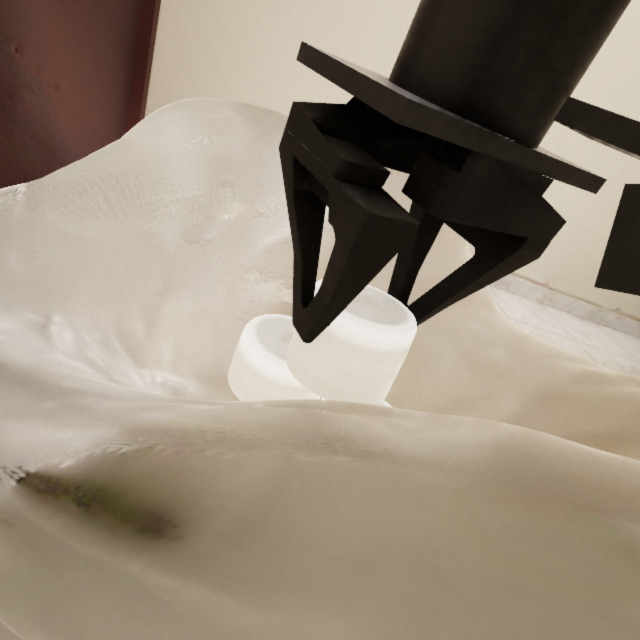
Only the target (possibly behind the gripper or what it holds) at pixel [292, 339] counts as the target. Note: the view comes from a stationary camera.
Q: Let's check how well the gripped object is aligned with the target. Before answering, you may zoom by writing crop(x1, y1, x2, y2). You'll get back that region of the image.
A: crop(180, 180, 520, 520)
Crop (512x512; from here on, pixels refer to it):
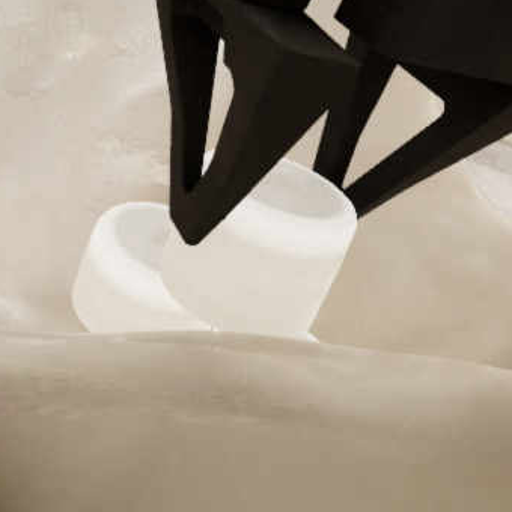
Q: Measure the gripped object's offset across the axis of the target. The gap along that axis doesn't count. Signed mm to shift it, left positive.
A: 27.9 mm
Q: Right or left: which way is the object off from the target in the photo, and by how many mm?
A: Right, 27.9 mm
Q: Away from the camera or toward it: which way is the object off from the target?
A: toward
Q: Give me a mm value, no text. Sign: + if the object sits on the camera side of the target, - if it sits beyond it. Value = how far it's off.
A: 14.0
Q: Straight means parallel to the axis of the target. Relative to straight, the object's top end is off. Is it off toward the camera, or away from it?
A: away
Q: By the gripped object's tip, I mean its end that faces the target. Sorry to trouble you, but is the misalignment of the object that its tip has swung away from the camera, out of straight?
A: No
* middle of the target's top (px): [169, 239]
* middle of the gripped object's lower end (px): [237, 286]
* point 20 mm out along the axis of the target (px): [187, 193]
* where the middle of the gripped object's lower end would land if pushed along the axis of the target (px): [234, 293]
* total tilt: 4 degrees
